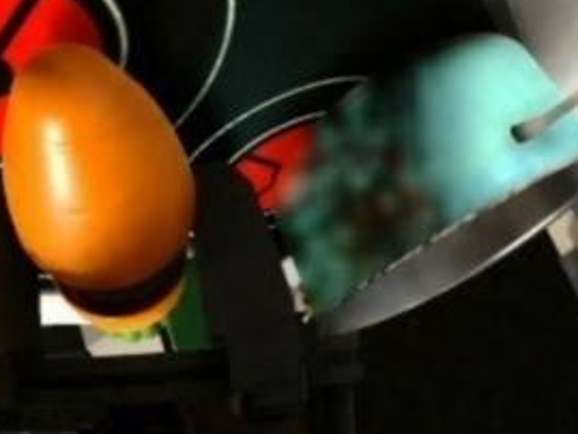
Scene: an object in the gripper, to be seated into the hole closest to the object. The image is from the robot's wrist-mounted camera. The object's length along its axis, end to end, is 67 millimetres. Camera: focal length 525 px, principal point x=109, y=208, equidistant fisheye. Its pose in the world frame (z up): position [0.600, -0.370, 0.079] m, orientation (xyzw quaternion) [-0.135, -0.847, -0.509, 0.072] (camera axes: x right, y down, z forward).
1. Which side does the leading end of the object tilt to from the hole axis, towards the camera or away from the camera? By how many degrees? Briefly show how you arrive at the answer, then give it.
If it were straight, the object would be seen about 25° from end-on
It's seen about 22° from end-on
Its tail end leans 25 - 22 = 3° towards the camera, so its leading end points away from the camera
Final answer: away, 3°
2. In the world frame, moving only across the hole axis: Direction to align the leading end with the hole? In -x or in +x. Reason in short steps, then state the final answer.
Move right ≈ -1.6 mm, along [-1.00, 0.00, -0.05]
Move away from the camera ≈ 2.3 mm, along [0.05, 0.01, -1.00]
x: -1.6 × -1.0 + 2.3 × 0.05 = 1.7 mm
Final answer: +x
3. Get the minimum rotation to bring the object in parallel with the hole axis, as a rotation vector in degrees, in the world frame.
[3, 0, 0]
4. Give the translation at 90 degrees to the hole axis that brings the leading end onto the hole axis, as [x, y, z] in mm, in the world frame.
[1.7, 0.0, -2.2]
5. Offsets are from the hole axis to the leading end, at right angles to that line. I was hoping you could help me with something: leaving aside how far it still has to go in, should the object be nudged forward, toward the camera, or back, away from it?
back
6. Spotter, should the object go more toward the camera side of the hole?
No
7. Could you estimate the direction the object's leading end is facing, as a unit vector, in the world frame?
[0.00, 1.00, -0.03]
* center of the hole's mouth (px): x=116, y=251
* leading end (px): x=119, y=241
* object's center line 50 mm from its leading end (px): x=79, y=129
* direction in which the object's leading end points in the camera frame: [0.14, 0.42, 0.90]
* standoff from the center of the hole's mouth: 9.9 mm
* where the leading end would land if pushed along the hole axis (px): x=124, y=256
